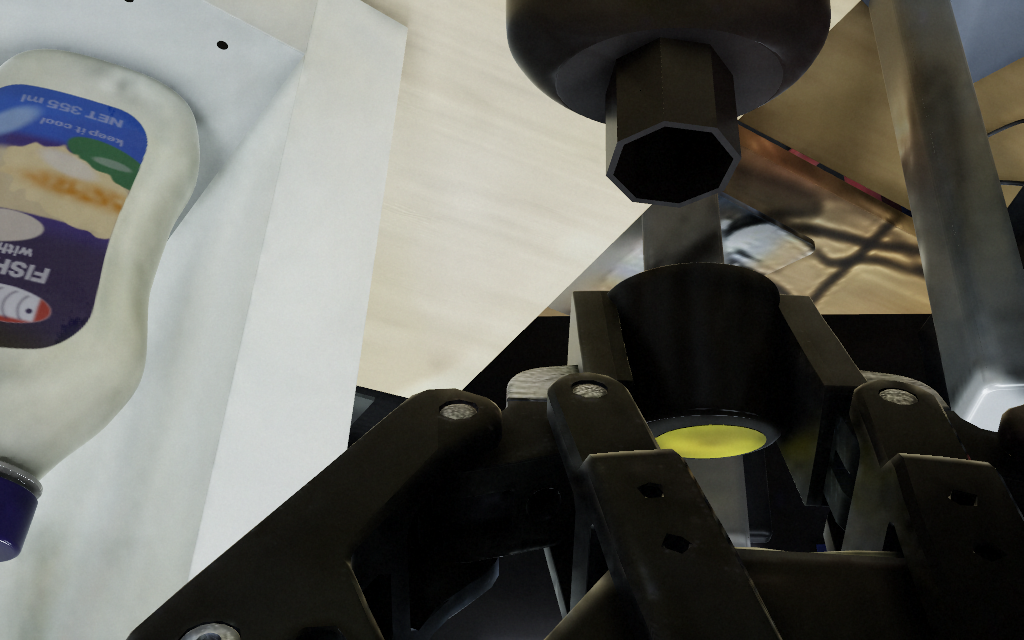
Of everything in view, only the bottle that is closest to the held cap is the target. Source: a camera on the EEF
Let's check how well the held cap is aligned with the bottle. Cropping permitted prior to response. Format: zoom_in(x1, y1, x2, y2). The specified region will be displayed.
zoom_in(390, 40, 930, 580)
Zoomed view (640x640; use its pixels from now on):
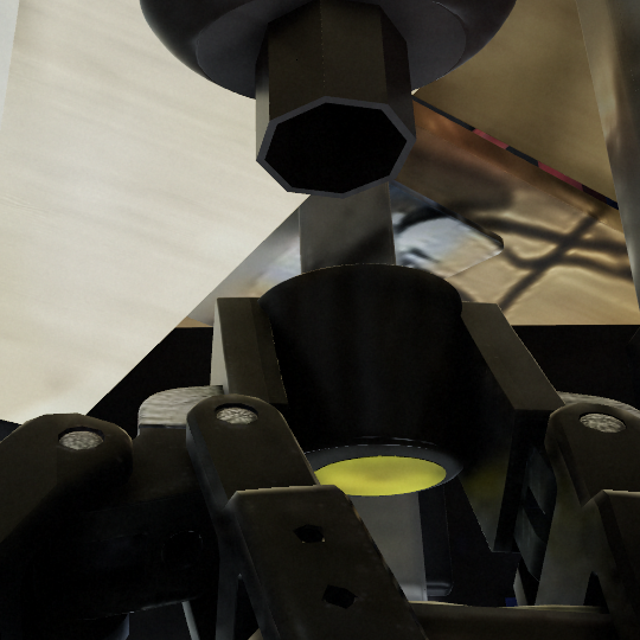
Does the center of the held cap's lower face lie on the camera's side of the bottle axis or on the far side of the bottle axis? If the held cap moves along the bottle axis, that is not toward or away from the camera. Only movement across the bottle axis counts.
Far side
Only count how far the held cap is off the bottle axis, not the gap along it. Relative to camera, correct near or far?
Near
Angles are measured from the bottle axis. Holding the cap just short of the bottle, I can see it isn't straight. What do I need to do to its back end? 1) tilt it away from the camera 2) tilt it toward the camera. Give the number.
2
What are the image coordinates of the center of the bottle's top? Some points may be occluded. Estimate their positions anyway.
(334, 150)
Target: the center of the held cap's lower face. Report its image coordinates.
(355, 311)
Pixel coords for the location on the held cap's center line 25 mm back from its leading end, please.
(365, 465)
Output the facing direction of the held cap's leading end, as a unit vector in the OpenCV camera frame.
[0.02, -0.91, 0.42]
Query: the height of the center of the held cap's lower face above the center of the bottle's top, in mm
29 mm
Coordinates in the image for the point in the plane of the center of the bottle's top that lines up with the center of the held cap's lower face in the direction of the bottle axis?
(346, 164)
